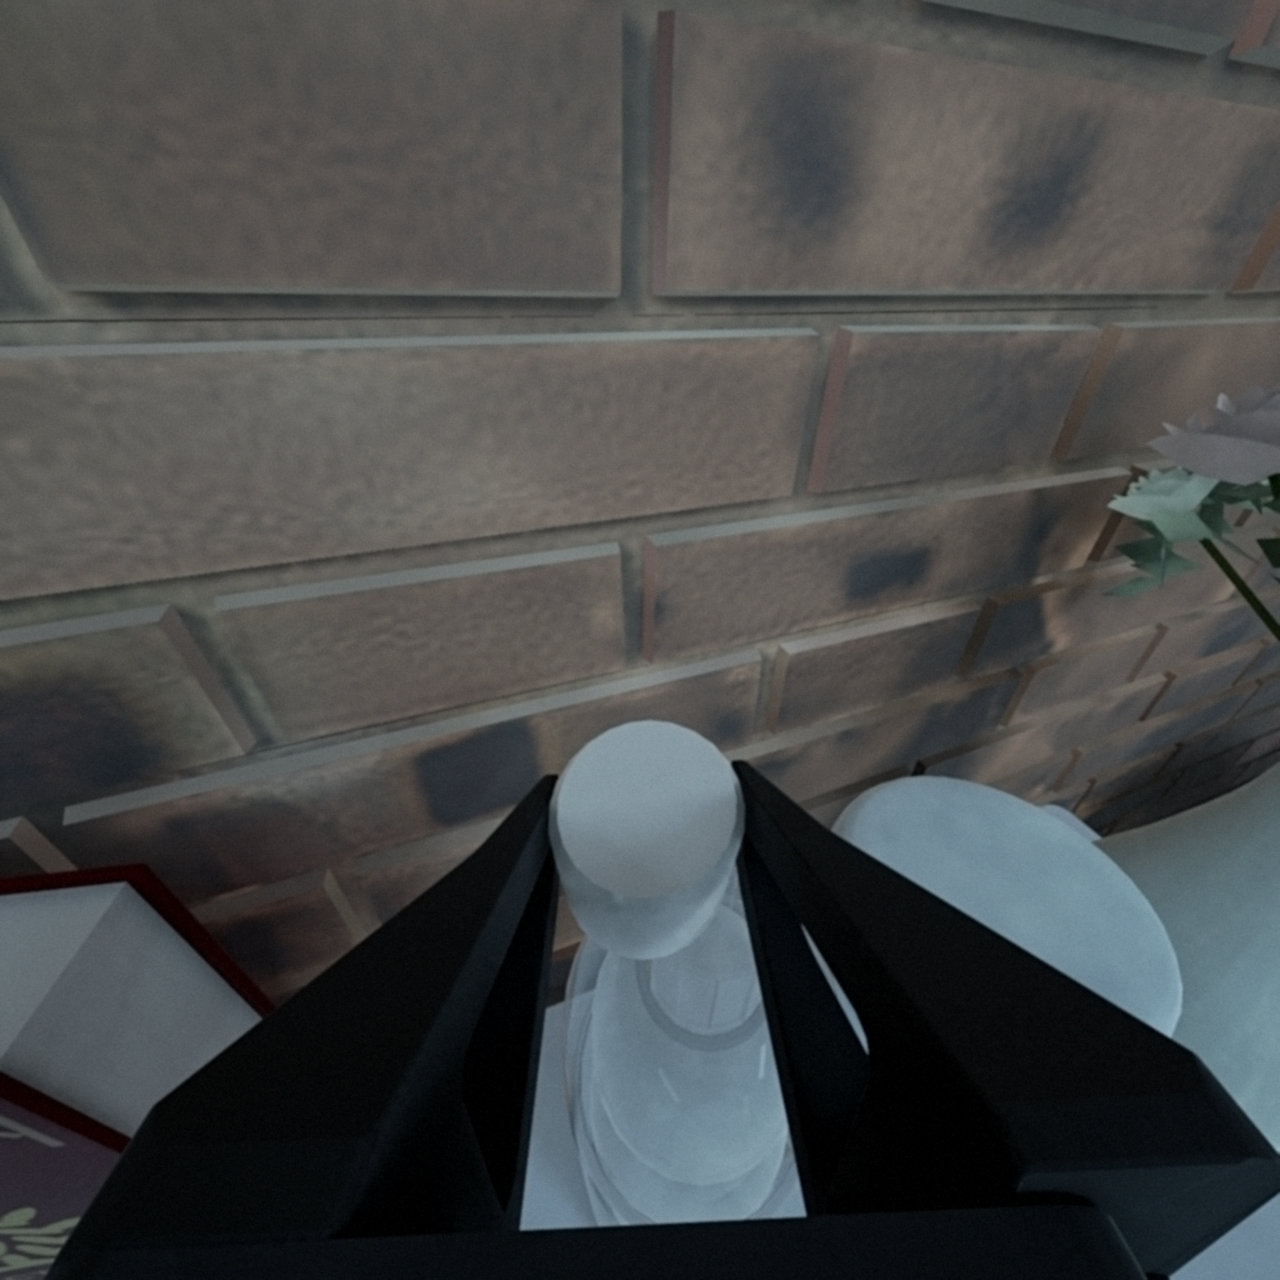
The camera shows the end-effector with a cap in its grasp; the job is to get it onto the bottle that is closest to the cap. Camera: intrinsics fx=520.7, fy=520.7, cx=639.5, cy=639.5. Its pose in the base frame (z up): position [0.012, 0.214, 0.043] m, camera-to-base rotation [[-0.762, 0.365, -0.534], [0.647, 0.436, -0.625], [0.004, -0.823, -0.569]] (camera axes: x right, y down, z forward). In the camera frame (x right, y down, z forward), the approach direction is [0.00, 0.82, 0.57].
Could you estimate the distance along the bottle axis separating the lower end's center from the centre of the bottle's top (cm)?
1.47 cm
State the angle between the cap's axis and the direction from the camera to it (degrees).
20.2°
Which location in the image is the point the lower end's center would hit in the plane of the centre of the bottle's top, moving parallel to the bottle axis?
[645, 897]
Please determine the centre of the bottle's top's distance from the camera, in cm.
13.7 cm
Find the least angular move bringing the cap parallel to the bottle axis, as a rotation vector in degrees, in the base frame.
[9, -8, 0]
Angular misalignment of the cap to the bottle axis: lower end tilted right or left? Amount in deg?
left, 1.3°
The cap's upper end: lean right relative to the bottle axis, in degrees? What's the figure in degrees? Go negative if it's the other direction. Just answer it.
+1.3
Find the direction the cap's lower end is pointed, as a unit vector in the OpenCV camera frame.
[0.00, 0.68, 0.73]
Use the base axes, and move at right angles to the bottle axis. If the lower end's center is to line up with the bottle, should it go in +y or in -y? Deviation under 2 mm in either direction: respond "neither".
+y
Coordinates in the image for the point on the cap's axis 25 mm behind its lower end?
[646, 810]
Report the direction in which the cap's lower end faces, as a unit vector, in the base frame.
[-0.14, -0.15, -0.98]
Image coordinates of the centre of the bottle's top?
[713, 905]
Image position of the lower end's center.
[646, 861]
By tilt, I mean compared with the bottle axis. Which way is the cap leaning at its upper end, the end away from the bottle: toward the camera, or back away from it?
Toward the camera
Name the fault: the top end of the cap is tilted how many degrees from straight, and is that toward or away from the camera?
12.1 degrees toward the camera
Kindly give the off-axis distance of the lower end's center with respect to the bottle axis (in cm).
1.60 cm
